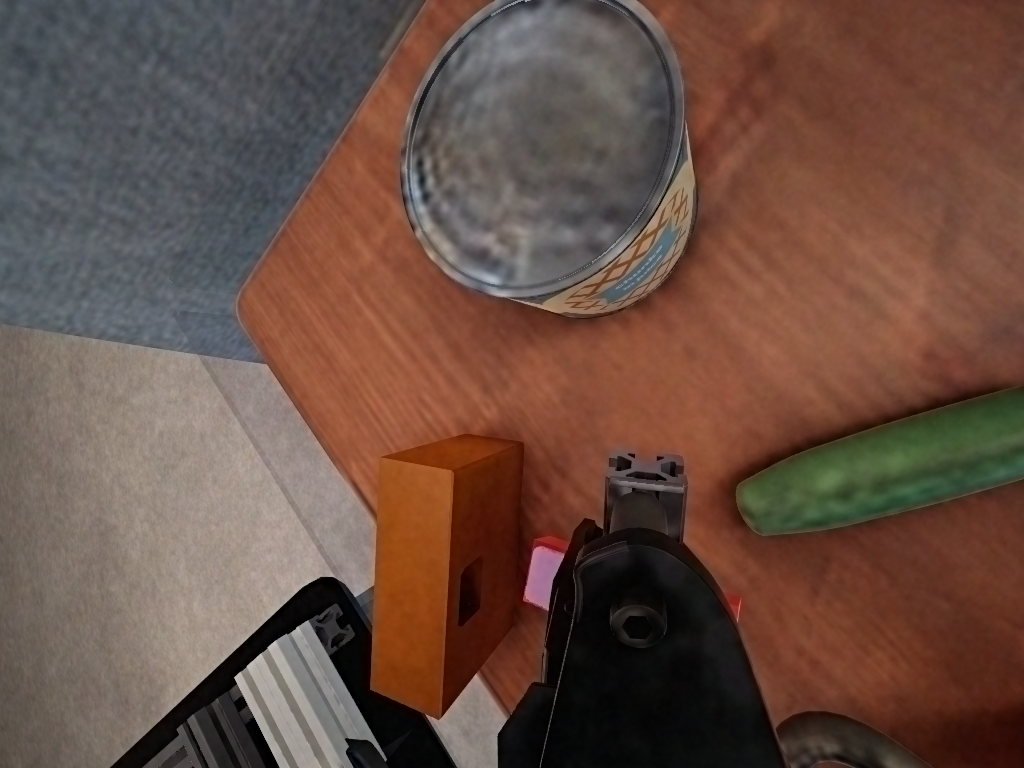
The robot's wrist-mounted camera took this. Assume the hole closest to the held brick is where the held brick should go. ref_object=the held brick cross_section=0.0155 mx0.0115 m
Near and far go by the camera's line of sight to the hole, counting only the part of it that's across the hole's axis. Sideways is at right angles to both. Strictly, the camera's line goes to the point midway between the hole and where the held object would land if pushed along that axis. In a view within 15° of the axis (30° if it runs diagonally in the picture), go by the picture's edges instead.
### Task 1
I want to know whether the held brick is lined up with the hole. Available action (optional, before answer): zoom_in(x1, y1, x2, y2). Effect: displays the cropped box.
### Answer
zoom_in(330, 400, 620, 690)
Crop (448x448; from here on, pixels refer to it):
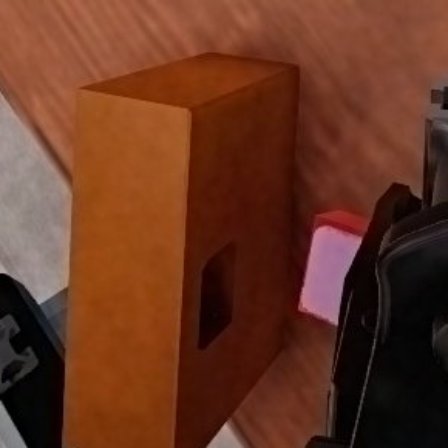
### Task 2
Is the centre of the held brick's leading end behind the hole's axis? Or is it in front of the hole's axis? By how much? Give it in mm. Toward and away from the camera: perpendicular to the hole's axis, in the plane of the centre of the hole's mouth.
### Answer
8 mm in front
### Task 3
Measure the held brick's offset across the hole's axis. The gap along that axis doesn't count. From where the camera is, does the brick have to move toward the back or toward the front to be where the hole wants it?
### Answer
back
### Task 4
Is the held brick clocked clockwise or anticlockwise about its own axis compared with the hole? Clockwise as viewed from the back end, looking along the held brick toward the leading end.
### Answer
clockwise
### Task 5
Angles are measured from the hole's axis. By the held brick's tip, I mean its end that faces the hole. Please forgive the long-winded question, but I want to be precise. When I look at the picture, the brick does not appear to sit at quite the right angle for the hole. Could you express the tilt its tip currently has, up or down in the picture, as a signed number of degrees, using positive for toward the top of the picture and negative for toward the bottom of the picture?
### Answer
+5°
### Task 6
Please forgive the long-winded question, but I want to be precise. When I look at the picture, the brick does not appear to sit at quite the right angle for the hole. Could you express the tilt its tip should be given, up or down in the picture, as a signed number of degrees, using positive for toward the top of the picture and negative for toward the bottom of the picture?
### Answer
-5°
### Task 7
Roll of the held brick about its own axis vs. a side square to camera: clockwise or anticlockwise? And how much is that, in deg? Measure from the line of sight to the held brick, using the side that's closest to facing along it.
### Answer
16° anticlockwise
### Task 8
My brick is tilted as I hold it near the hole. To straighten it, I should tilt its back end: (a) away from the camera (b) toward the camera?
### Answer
a
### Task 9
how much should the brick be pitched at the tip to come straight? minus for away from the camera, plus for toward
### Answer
+5°
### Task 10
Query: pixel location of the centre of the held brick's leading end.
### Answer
(316,258)
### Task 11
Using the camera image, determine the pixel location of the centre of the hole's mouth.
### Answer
(217,294)
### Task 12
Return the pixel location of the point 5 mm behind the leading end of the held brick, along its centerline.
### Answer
(342,268)
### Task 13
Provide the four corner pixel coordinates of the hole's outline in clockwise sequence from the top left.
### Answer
(202,264), (236,236), (231,321), (197,356)
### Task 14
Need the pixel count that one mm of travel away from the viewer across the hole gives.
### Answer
2.2
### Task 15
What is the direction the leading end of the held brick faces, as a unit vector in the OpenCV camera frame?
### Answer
[-0.85, -0.12, 0.51]
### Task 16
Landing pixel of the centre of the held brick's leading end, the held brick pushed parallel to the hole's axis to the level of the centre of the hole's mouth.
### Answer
(215,232)
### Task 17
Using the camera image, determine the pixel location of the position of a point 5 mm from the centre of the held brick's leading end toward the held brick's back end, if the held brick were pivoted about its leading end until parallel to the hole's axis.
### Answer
(344,265)
